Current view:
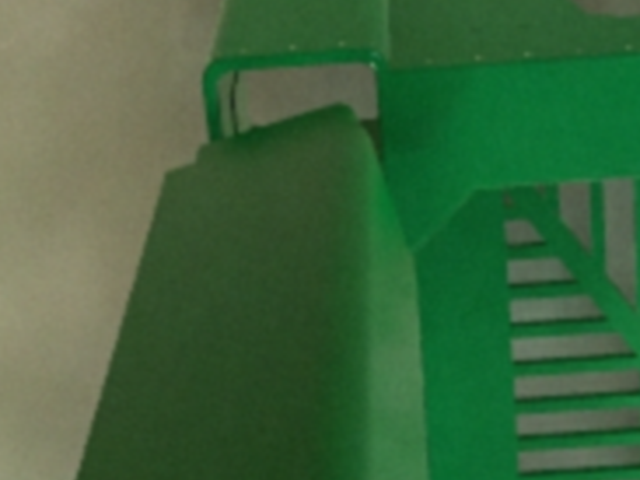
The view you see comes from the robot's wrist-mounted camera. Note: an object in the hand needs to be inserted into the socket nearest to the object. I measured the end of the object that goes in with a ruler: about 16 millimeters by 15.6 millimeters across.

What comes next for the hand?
Tilt the object's tail end 4° away from the camera, pivoting on its leading end. Roll it 14° clockwise, as seen from its tail end. Shift the object 2.6 mm toward the camera. Then guide it straight in.

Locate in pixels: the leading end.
(300, 193)

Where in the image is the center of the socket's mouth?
(301, 141)

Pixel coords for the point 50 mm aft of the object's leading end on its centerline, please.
(278, 413)

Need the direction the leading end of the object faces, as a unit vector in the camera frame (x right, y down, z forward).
[-0.01, -0.33, 0.95]

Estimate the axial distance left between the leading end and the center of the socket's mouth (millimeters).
7.2 mm

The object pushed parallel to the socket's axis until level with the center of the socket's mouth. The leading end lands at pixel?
(302, 165)
